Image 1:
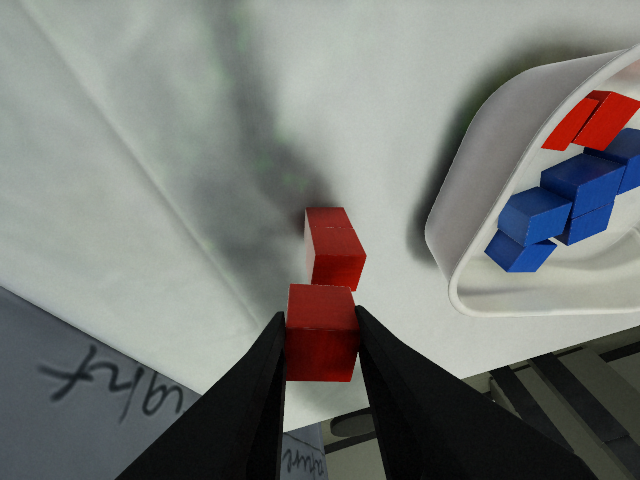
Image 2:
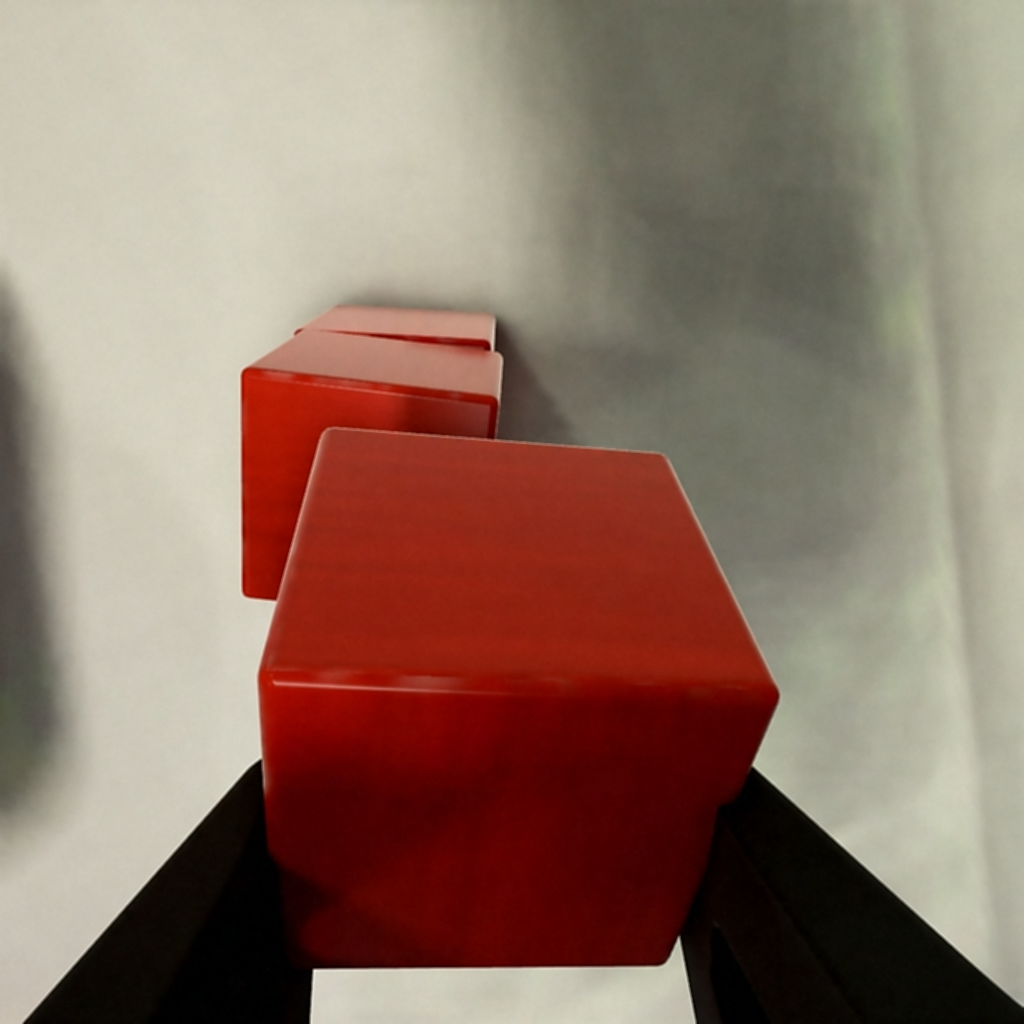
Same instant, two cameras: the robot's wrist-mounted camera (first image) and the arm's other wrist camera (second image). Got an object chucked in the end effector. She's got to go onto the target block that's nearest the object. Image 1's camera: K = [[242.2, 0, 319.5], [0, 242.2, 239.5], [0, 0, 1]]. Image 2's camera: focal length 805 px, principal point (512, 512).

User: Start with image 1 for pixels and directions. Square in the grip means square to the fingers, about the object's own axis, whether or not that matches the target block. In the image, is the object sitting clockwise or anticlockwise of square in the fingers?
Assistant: clockwise

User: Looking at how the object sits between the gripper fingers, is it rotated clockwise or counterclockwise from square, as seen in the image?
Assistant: Clockwise

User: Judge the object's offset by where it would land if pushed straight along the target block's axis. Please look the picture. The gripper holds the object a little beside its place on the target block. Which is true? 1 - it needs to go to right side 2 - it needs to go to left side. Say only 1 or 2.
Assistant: 1

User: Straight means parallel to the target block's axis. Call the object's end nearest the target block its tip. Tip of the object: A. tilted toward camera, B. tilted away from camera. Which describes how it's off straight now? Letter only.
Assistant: B

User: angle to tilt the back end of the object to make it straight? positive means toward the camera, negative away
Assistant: -12°

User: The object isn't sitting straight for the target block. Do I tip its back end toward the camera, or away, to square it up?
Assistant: Away

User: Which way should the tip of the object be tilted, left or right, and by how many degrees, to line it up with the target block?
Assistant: Left, 2 degrees

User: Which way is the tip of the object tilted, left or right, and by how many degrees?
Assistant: Right, 2 degrees

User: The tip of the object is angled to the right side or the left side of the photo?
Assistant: It is angled to the right side.
